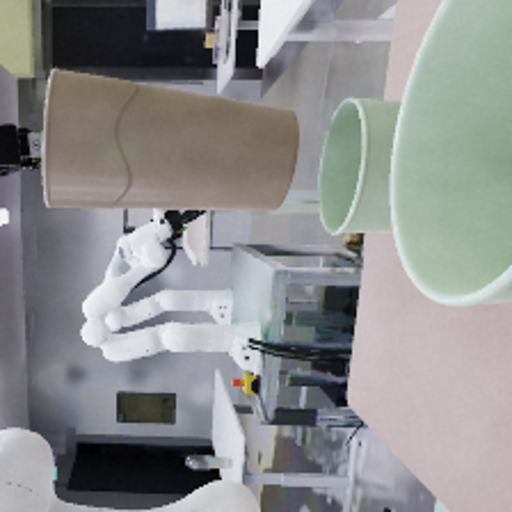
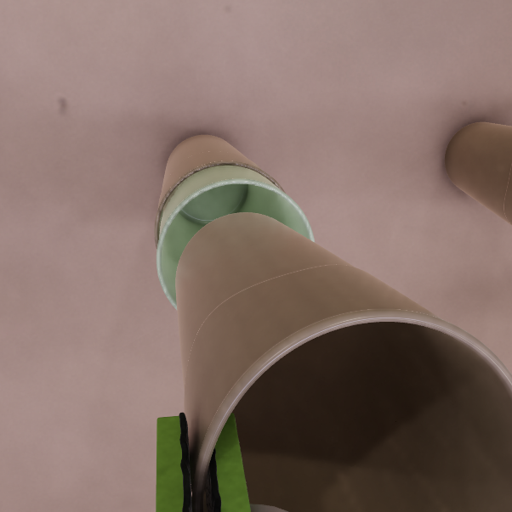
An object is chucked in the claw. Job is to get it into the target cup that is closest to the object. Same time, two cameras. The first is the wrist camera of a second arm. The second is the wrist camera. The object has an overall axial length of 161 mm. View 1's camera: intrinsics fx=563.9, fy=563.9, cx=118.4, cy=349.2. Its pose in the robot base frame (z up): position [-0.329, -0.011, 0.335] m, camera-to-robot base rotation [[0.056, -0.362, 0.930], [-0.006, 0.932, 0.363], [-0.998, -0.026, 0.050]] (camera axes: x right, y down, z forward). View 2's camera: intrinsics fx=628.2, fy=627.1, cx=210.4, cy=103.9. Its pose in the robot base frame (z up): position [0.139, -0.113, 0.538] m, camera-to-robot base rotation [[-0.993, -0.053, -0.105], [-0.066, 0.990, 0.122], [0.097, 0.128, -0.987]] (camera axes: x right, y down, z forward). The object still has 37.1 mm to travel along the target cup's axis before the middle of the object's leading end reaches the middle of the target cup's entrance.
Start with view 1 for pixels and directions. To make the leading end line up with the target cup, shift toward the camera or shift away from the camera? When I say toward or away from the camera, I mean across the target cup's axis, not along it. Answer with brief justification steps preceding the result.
View 1: leading end at (283, 161), target cup at (338, 168)
View 2: leading end at (242, 277), target cup at (237, 257)
Let g be the gap along the axis, d the offset away from view 1's camera, and s the offset downward in view 1
s ≈ -4.1 mm
In view 1 it looks 36.4 mm out along the axis: 0.96 g + 0.3 d = 36.4
In view 2 it looks -1.4 mm across the axis (right is positive): -0.93 d - 0.36 s = -1.4
Solving: g = 37.0 mm, d = 3.1 mm
Final answer: toward

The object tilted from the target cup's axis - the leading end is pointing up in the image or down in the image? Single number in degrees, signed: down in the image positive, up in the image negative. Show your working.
Leading end at (283, 161)
50 mm back along its center line: (211, 155)
If it were straight, that would be at (210, 160)
The difference has a component of 5.8 px up in the image
At about 1.53 px/mm, that's 5.8 / 1.53 = 3.8 mm
Its back end leans asin(3.8 / 50) = 4° that way, so its leading end points down in the image
Final answer: 4

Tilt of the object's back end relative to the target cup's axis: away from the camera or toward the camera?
toward
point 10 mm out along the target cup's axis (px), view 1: (323, 168)
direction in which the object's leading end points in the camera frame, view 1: [1.00, 0.08, 0.03]
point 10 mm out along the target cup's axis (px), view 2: (240, 264)
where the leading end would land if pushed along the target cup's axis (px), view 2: (232, 251)
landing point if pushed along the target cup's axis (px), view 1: (338, 162)

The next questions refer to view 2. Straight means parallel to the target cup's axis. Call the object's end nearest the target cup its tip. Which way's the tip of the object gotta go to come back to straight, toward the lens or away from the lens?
Toward

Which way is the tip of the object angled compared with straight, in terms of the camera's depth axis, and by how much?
Away from the camera, 3°
